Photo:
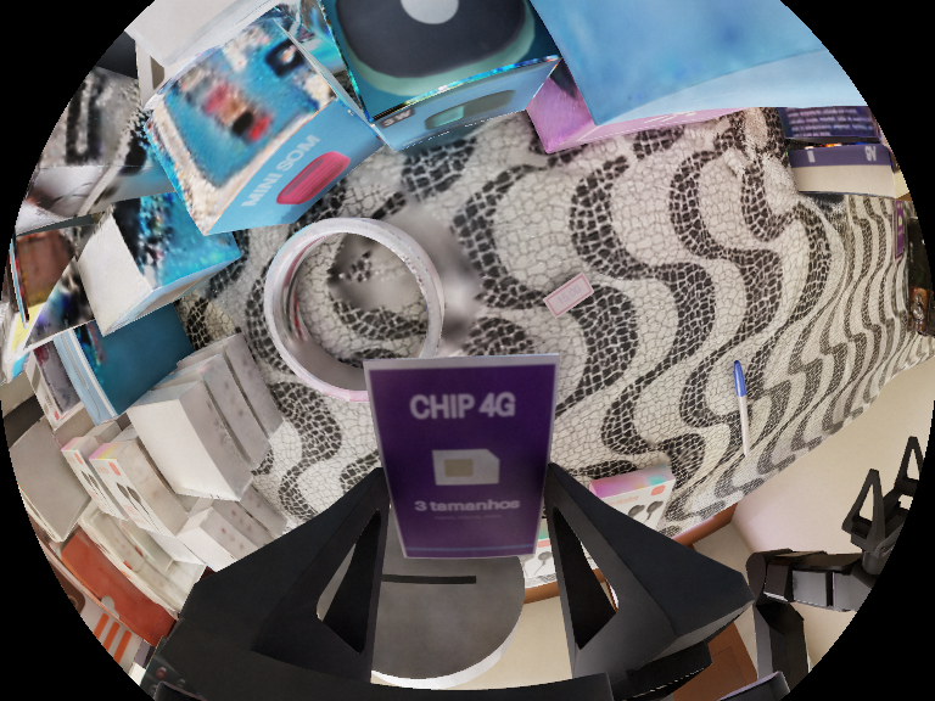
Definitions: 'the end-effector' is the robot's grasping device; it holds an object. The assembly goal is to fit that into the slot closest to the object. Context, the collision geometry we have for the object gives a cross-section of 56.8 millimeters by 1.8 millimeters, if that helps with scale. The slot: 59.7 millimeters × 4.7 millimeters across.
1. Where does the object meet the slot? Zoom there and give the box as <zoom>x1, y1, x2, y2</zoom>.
<zoom>240, 270, 620, 650</zoom>
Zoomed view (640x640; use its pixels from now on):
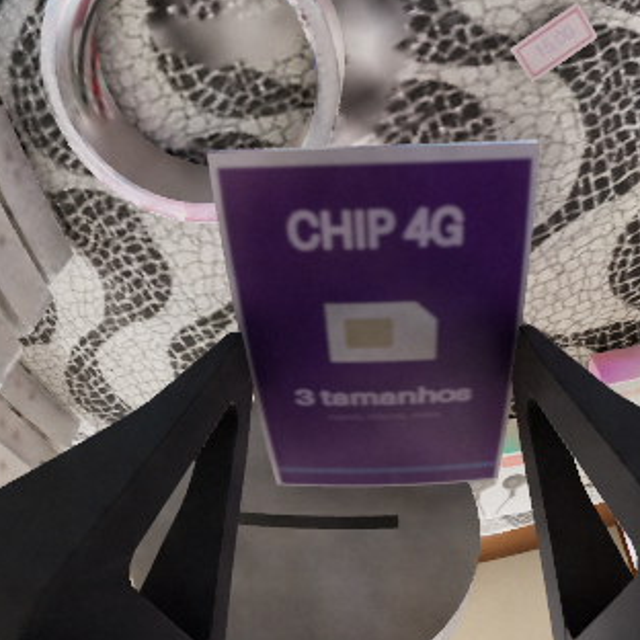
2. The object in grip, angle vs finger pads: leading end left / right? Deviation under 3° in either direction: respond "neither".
neither
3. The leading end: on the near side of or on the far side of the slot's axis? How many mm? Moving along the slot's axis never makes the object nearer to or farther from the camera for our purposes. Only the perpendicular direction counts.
Near side, 7.1 mm
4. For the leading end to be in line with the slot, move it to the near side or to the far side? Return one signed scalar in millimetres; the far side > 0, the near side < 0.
7.1
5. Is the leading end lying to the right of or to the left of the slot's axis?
Right
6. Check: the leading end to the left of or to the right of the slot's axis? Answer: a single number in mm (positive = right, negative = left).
26.3
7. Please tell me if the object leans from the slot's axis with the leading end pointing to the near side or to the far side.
Near side
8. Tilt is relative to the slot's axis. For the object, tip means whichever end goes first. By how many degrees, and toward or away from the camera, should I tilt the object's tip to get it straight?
4.1 degrees, away from the camera.
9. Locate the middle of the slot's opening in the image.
[297, 521]
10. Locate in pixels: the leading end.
[387, 483]
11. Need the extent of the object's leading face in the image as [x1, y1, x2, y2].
[278, 473, 496, 484]
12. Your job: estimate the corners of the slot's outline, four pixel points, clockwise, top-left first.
[202, 508], [398, 515], [398, 528], [199, 520]
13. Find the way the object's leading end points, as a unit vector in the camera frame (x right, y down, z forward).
[0.03, 0.95, 0.31]
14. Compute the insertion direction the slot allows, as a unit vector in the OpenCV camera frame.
[0.03, 0.92, 0.38]
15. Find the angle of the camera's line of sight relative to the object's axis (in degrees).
35.2°
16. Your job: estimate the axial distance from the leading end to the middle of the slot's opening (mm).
26.6 mm
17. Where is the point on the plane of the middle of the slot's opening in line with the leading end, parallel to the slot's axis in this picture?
[389, 526]
